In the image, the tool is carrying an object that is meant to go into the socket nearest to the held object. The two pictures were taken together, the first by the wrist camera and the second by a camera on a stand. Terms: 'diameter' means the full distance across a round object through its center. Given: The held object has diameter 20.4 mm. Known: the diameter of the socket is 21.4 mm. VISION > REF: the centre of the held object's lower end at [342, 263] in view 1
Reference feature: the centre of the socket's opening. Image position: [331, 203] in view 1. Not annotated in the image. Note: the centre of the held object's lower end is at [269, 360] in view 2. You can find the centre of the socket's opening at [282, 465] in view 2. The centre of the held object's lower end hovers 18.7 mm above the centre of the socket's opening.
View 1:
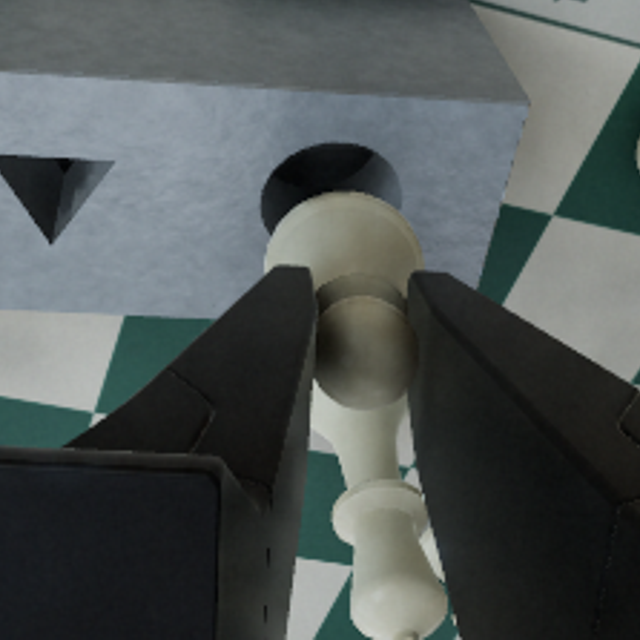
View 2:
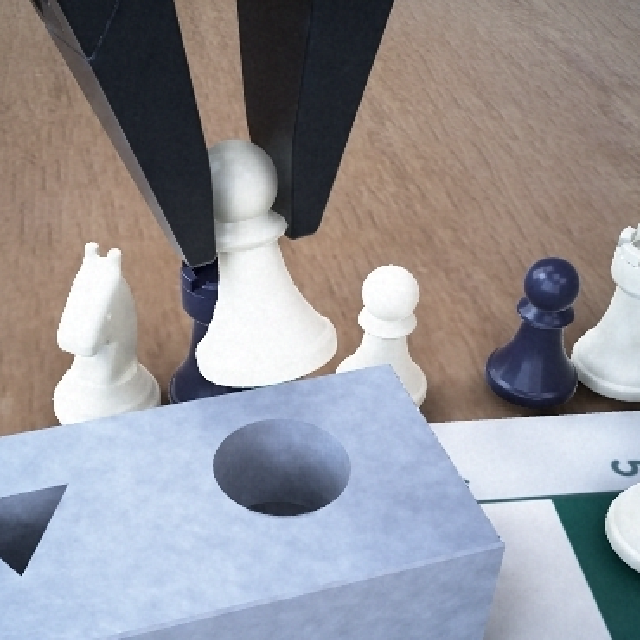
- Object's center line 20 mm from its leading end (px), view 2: [244, 229]
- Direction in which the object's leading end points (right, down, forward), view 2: [0.17, 0.90, 0.40]

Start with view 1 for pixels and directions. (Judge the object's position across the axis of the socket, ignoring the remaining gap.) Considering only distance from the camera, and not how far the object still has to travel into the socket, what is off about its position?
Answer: It is too close to the camera

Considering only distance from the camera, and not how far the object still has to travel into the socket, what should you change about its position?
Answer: Move it farther from the camera
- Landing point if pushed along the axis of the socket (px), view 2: [266, 452]
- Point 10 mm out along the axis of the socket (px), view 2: [283, 417]
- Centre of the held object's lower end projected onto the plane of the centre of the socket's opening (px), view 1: [325, 183]

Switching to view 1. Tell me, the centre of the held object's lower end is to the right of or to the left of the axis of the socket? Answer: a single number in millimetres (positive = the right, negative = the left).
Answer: 0

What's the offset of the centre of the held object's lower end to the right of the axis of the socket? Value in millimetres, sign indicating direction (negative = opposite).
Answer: 0
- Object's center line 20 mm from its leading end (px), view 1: [357, 326]

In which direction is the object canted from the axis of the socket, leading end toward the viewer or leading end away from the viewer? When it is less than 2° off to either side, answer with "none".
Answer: Away
